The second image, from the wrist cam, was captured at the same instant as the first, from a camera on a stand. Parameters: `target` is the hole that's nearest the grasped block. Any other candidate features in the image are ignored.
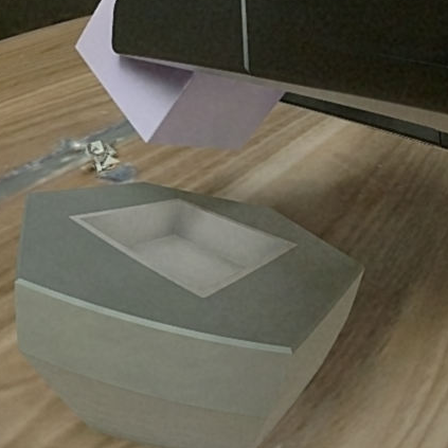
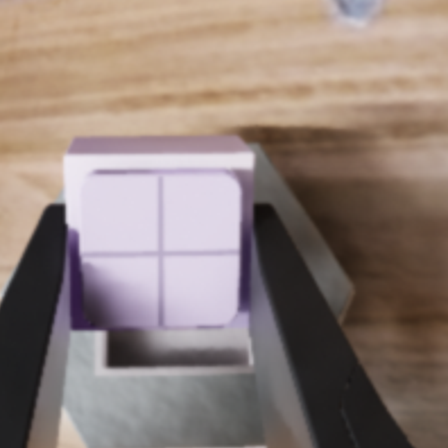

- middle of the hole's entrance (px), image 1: [187, 234]
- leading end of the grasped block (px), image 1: [158, 100]
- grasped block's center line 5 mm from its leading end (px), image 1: [171, 82]
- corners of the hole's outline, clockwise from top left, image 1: [79, 218], [179, 201], [288, 243], [201, 290]
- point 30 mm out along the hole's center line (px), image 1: [211, 100]
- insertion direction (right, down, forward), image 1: [-0.18, 0.98, 0.10]
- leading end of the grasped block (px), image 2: [156, 215]
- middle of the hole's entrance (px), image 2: [176, 292]
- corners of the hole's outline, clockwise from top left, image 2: [102, 221], [248, 218], [254, 364], [102, 368]
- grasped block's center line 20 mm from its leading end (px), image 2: [160, 247]
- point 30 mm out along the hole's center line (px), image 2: [175, 273]
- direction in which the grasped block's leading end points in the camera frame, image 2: [-0.05, -0.18, 0.98]
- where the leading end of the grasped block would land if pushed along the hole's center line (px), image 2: [160, 243]
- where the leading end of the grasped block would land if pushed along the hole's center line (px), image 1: [140, 218]

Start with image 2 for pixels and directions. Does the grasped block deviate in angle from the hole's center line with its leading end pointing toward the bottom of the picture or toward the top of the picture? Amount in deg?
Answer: up, 29°

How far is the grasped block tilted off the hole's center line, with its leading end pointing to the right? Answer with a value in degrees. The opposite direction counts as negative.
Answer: -4

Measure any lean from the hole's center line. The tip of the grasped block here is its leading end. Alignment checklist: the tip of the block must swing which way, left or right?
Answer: right

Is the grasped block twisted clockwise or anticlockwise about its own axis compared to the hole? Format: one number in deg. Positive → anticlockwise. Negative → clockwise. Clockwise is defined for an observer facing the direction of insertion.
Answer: 0

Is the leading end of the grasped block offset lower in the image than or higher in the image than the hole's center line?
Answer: higher

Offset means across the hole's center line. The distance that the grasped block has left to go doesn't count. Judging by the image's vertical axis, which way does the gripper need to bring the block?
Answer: Down

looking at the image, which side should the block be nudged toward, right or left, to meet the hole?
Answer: right

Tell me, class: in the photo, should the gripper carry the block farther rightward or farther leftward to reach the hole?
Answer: It should carry it farther rightward.

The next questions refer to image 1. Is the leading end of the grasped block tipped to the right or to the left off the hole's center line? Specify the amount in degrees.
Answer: left, 24°
